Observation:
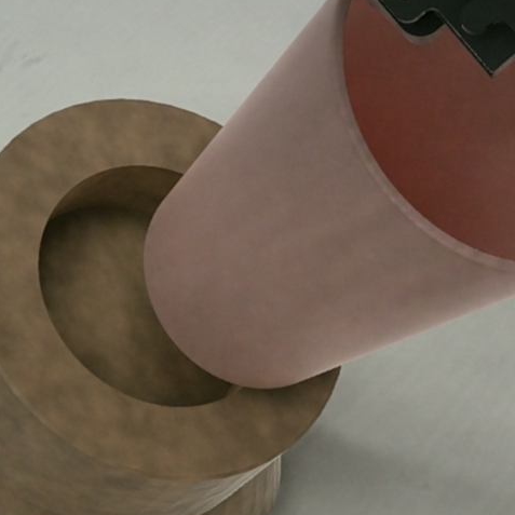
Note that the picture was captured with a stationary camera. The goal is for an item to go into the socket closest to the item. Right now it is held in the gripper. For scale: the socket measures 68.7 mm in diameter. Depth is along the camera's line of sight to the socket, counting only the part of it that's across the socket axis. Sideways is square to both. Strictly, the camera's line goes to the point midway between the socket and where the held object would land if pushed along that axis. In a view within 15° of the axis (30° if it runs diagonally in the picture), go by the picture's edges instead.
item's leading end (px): (244, 280)
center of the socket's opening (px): (161, 284)
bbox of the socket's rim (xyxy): [38, 165, 279, 407]
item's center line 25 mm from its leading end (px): (289, 248)
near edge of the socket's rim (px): (80, 362)
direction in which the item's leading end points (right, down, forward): [-0.43, 0.32, 0.84]
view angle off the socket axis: 33°
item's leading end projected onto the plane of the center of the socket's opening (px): (238, 287)
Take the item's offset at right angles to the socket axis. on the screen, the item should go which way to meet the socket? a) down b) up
b
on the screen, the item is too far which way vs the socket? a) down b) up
a
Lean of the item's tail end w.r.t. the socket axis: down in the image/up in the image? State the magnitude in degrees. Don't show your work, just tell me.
4° down
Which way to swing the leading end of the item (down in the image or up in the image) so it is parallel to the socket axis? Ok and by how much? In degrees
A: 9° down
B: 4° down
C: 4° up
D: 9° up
B
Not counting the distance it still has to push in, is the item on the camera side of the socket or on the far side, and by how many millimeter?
On the far side, 16.9 mm.
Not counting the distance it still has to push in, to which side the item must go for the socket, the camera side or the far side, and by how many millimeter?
To the camera side, 16.9 mm.
